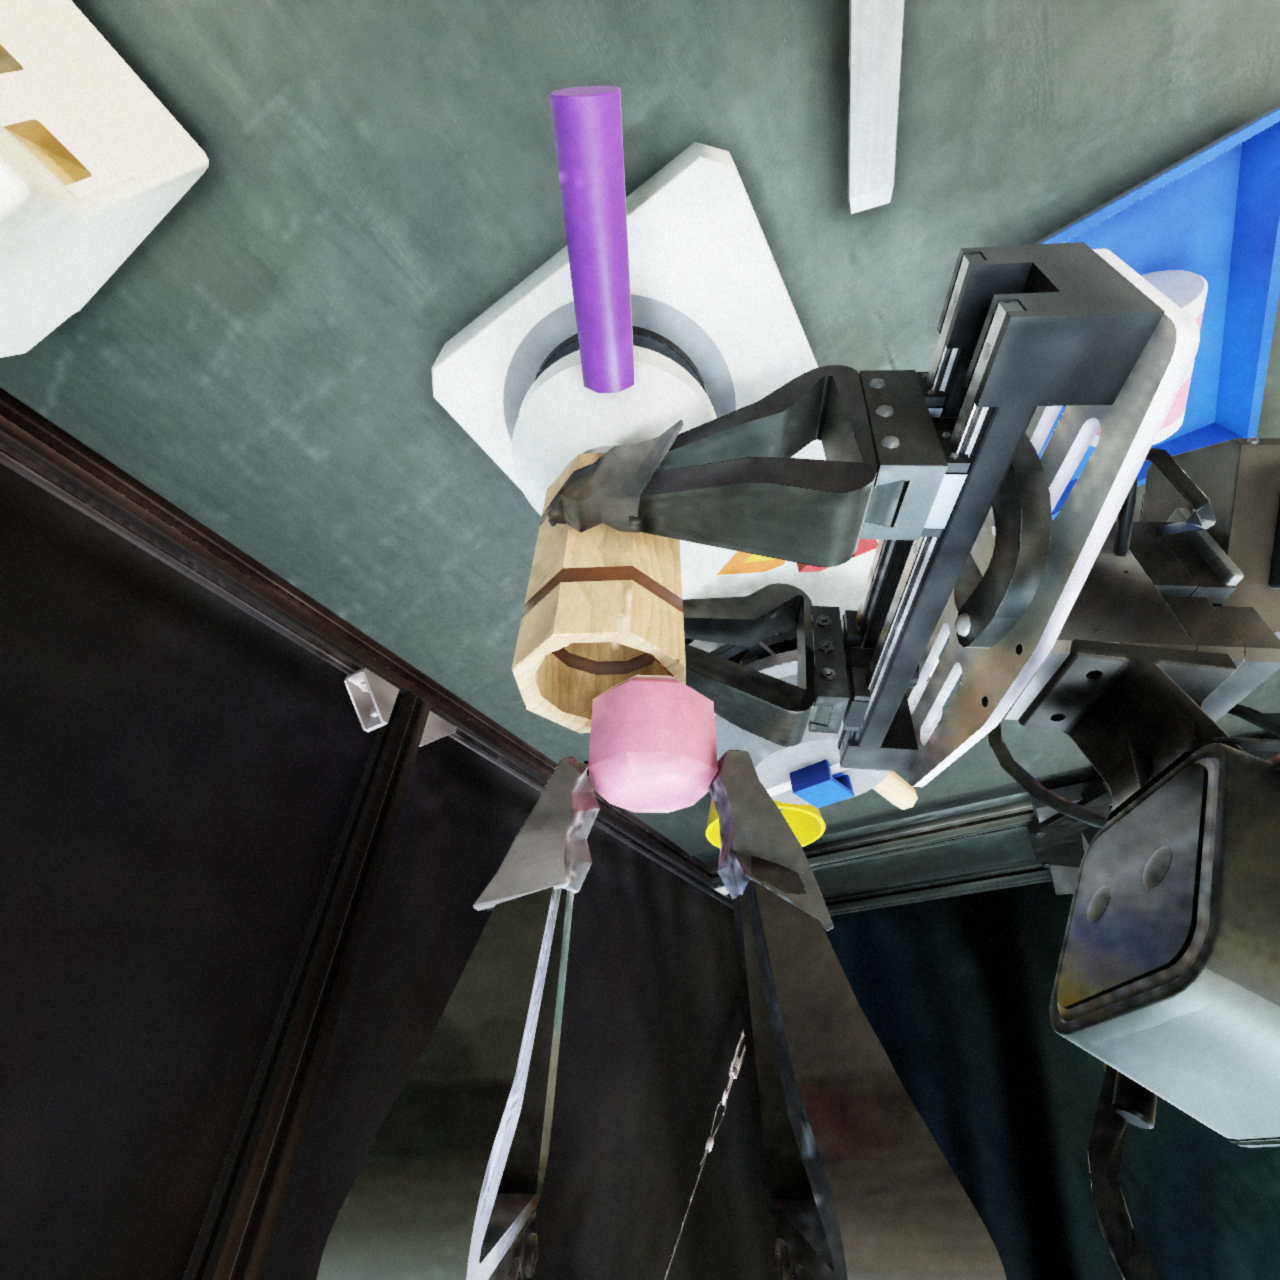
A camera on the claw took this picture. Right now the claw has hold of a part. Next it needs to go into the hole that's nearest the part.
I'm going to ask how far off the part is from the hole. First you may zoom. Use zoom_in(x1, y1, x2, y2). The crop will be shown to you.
zoom_in(510, 520, 880, 890)
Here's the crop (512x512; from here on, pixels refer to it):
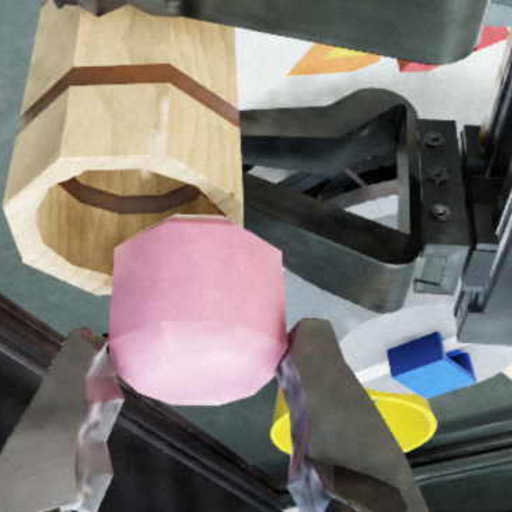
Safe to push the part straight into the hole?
No. Swing the part's rear end 5.9 deg toward the camera, pivoting on its leading end. Move the part 12.4 mm left and 6.7 mm away from the camera. Then guide it straight in.
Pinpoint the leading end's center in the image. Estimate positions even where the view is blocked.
(197, 242)
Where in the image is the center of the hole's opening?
(126, 233)
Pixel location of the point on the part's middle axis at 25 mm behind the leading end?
(196, 385)
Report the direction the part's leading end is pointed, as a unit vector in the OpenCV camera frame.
[0.02, -0.82, 0.58]
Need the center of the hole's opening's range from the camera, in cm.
14.7 cm
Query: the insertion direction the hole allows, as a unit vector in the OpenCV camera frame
[0.01, -0.75, 0.66]
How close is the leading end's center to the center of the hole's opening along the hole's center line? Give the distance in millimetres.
6.3 mm
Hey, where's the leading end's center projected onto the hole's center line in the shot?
(124, 262)
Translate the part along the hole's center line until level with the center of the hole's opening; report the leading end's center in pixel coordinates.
(196, 213)
